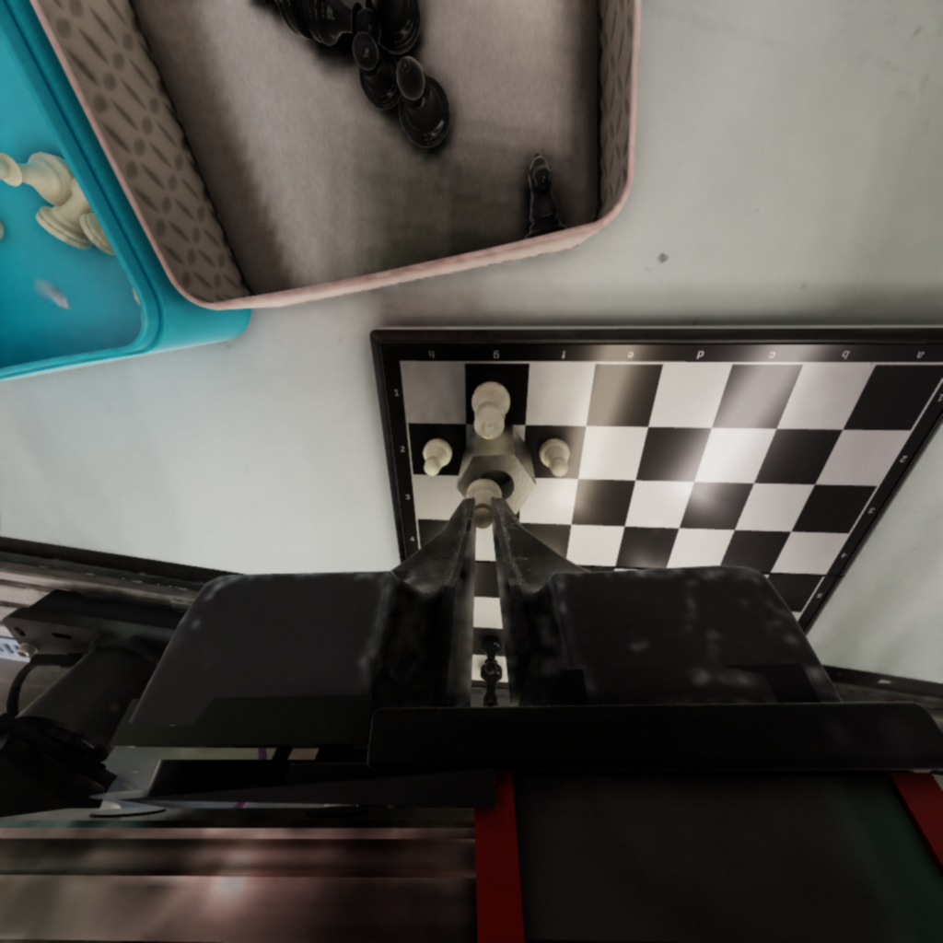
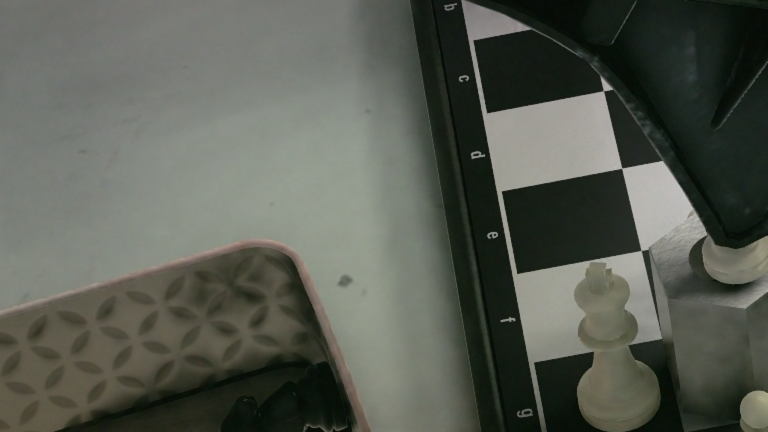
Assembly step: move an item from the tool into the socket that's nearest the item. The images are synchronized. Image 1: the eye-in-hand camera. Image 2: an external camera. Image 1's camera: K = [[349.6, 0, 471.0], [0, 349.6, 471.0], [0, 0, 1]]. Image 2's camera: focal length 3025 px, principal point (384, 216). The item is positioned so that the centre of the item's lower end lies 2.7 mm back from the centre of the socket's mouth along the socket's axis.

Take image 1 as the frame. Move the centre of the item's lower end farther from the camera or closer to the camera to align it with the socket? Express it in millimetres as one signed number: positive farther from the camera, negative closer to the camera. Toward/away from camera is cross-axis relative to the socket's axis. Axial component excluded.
-2.7
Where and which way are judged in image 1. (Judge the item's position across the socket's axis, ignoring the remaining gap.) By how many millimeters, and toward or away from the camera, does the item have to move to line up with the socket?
2.7 mm toward the camera.
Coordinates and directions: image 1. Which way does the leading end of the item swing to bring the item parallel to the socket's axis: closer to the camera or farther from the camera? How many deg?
1° closer
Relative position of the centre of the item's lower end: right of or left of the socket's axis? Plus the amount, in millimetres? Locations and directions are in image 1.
5.1 mm left
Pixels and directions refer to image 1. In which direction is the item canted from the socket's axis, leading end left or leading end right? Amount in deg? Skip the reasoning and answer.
0°
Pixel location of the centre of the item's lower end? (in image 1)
(484, 493)
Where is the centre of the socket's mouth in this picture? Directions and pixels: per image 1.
(495, 486)
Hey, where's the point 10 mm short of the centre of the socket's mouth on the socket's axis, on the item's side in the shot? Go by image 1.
(495, 497)
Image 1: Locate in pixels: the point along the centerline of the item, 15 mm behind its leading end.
(482, 511)
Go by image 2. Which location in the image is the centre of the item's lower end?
(738, 260)
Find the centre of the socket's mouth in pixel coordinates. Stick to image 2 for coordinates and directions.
(725, 255)
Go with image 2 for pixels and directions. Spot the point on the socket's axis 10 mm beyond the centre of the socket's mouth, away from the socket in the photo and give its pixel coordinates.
(720, 224)
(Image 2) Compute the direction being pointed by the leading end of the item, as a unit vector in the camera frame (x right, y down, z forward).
[0.19, 0.72, 0.66]
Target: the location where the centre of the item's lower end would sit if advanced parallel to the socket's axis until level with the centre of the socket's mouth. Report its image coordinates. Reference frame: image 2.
(739, 269)
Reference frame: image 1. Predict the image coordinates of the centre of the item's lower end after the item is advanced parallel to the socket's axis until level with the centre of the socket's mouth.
(484, 490)
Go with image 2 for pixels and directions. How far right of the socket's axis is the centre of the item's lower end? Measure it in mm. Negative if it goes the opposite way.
3.0
